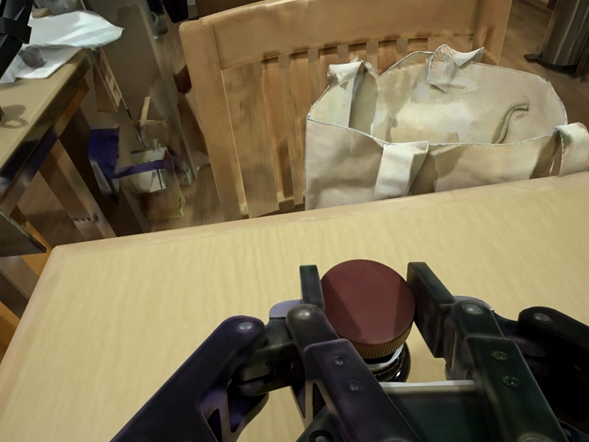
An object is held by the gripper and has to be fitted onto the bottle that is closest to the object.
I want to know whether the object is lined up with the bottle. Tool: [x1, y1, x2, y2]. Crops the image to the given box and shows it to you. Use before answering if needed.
[250, 250, 440, 440]
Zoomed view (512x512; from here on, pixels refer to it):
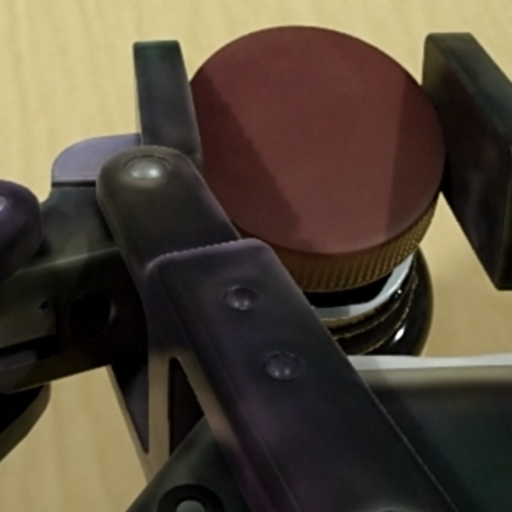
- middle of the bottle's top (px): (314, 224)
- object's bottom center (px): (302, 165)
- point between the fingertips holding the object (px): (295, 90)
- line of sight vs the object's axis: 31 deg
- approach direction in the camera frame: [0.08, 0.71, 0.70]
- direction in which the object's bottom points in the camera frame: [0.01, 0.69, 0.73]
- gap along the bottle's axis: 27 mm
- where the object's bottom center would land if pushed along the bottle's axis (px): (295, 249)
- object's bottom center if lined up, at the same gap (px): (323, 138)

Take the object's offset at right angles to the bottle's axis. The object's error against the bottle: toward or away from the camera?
Toward

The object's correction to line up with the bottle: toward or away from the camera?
Away

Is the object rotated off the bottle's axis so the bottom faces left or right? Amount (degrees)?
5 deg left

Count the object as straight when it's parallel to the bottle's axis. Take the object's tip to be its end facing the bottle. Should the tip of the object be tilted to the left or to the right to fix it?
The tip should be tilted to the right.

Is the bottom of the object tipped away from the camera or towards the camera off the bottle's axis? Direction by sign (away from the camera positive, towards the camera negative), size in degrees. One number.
+1

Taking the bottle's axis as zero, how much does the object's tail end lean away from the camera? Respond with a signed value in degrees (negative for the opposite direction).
-1
